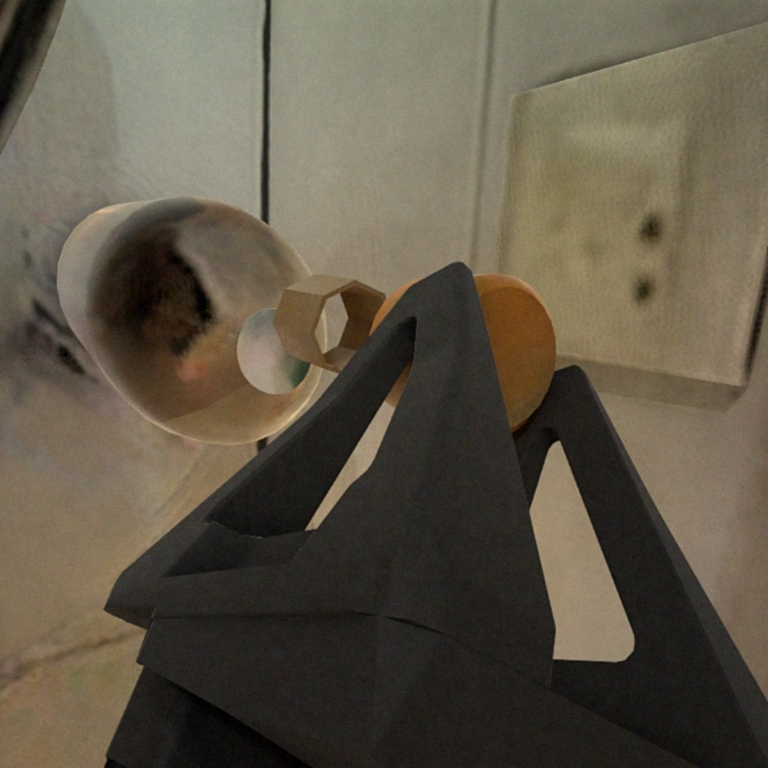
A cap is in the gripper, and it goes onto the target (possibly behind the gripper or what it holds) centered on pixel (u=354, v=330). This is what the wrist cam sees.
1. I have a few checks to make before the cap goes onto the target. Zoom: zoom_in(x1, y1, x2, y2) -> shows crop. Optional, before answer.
zoom_in(260, 230, 560, 530)
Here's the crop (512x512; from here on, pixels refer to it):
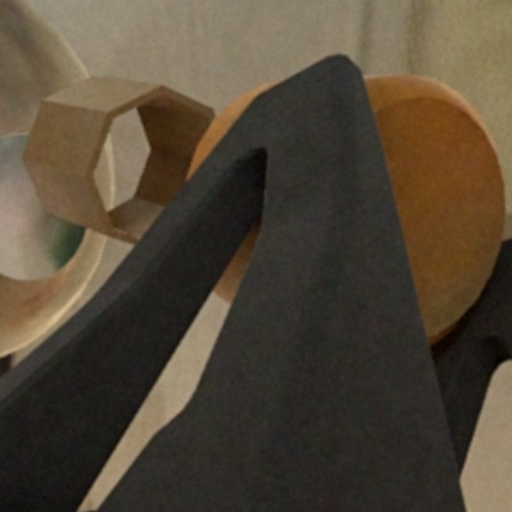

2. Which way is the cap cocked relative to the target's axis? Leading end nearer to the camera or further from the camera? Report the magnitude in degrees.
Further, 4°

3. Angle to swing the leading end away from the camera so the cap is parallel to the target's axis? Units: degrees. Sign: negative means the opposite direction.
-4

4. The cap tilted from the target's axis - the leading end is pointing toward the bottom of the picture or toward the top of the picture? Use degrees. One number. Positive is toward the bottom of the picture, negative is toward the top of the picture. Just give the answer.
2

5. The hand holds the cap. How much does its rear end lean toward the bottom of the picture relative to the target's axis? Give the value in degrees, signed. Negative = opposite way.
-2

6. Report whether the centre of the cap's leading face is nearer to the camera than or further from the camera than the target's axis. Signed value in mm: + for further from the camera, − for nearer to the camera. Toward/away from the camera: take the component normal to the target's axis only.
0

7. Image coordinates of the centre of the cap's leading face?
(288, 202)

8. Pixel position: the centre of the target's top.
(161, 170)

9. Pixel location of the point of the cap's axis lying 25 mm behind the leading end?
(404, 225)

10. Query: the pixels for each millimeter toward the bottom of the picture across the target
6.0

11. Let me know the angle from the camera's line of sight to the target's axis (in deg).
32°

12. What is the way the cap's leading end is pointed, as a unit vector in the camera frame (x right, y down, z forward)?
[-0.49, -0.16, 0.85]

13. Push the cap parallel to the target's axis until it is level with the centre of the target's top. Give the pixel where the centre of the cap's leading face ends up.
(162, 169)
